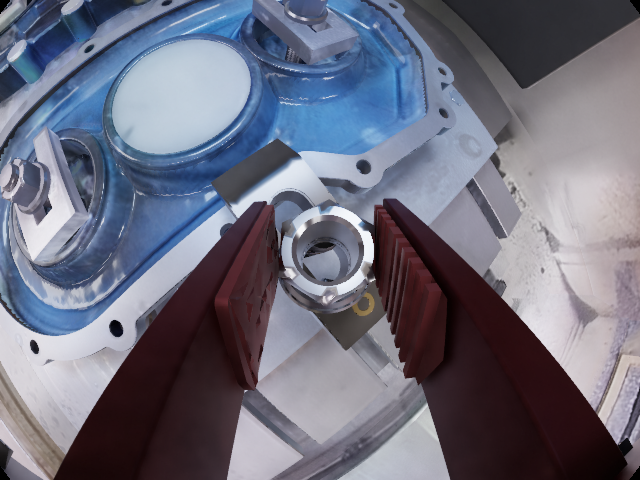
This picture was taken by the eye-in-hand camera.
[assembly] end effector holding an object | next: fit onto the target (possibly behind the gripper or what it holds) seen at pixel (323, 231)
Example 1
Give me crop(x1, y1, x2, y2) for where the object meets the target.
crop(230, 160, 410, 340)
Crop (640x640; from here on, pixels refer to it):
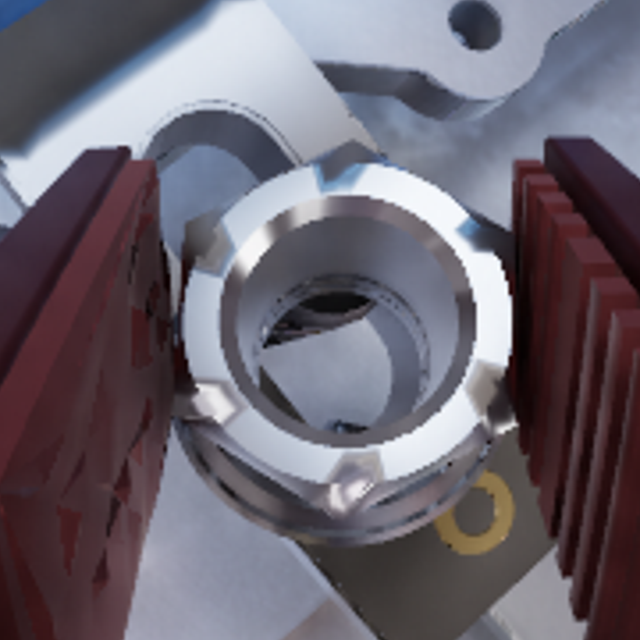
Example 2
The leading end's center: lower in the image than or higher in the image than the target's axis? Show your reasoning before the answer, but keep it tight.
Leading end at (339,372), target at (330,252)
Gap along the axis ≈ 5.8 mm
Pushed straight on, it lands at (324,373)
Its miss has a component of 120.9 px toward the bottom of the picture
Scale that way ≈ 10.07 px/mm
Offset = 120.9 / 10.07 = 12.0 mm
Answer: Lower
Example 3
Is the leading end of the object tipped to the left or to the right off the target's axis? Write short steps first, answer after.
Leading end at (339,372)
20 mm back along its center line: (346,331)
If it were straight, that would be at (410,364)
The difference has a component of 61.0 px to the left
At about 13.24 px/mm, that's 61.0 / 13.24 = 4.6 mm
Its rear end leans asin(4.6 / 20) = 13° that way, so its leading end points to the right
Answer: Right
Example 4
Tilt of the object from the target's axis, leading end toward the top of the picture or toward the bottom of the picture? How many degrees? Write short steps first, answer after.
Leading end at (339,372)
20 mm back along its center line: (346,331)
If it were straight, that would be at (410,364)
The difference has a component of 32.8 px toward the top of the picture
At about 13.83 px/mm, that's 32.8 / 13.83 = 2.4 mm
Its rear end leans asin(2.4 / 20) = 7° that way, so its leading end points toward the bottom of the picture
Answer: Down, 7 deg
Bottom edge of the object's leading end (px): (340,545)
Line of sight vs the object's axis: 8 deg
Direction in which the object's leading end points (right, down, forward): [0.00, 0.23, 0.97]
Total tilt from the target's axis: 15 deg
